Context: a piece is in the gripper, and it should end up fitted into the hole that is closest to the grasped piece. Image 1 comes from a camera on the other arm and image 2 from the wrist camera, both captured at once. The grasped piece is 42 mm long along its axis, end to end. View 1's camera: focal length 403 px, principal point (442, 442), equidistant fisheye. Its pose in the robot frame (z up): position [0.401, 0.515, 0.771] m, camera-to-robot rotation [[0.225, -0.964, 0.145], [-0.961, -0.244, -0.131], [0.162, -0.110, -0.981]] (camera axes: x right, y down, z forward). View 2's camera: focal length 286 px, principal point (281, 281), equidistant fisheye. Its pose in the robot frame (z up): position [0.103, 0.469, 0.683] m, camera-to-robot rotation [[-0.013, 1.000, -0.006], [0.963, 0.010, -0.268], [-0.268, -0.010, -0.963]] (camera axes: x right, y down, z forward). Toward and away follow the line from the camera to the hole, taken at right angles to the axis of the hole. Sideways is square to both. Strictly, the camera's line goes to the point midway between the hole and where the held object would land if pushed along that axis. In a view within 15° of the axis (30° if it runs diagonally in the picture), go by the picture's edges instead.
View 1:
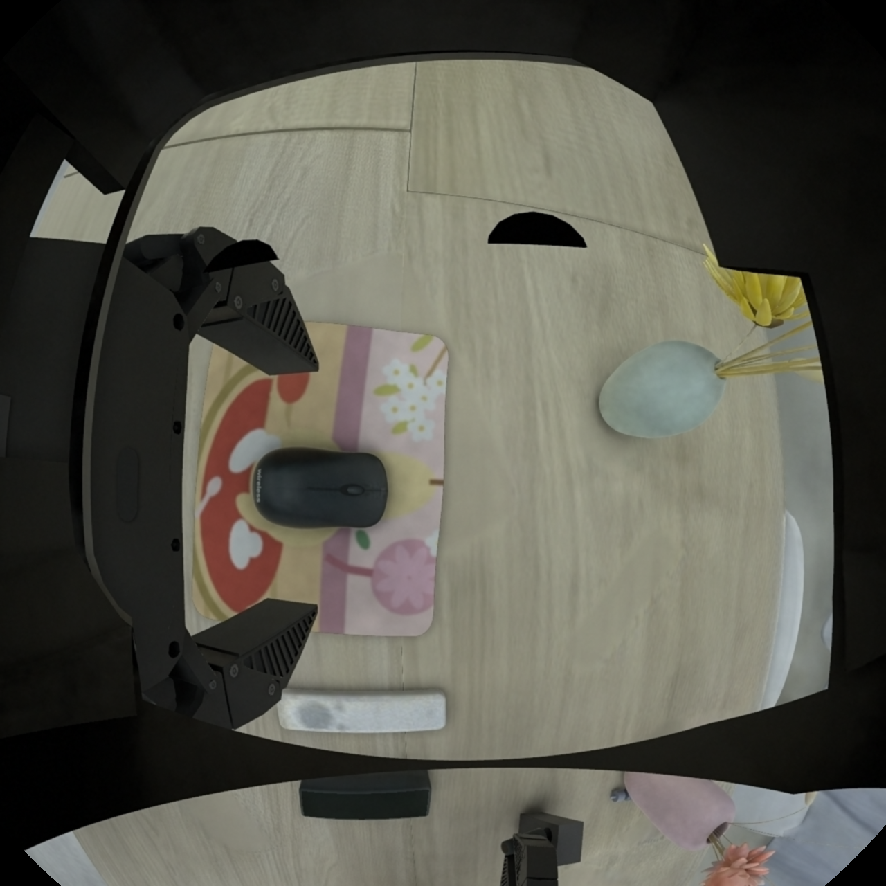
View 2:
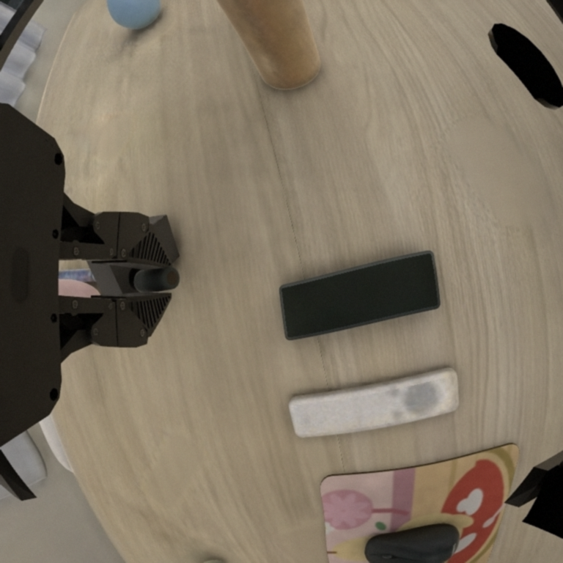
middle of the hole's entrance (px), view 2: (136, 277)
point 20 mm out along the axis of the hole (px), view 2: (154, 278)
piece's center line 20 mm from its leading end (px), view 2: (156, 281)
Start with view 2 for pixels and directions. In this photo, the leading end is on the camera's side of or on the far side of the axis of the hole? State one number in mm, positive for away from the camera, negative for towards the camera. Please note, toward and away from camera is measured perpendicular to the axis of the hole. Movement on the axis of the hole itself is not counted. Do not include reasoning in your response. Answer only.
-0.6
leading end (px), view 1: (541, 835)
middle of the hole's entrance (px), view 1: (547, 836)
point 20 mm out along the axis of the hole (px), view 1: (528, 838)
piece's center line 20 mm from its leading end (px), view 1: (524, 840)
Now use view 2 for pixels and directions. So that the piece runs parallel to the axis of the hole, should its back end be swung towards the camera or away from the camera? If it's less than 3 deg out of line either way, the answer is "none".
away
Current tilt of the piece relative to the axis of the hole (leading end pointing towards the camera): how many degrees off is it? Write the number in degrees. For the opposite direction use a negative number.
-15
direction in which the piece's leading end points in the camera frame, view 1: [0.89, 0.26, 0.38]
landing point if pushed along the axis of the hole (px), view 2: (136, 281)
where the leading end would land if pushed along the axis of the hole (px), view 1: (548, 834)
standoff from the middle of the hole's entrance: 7.5 mm
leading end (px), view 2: (142, 281)
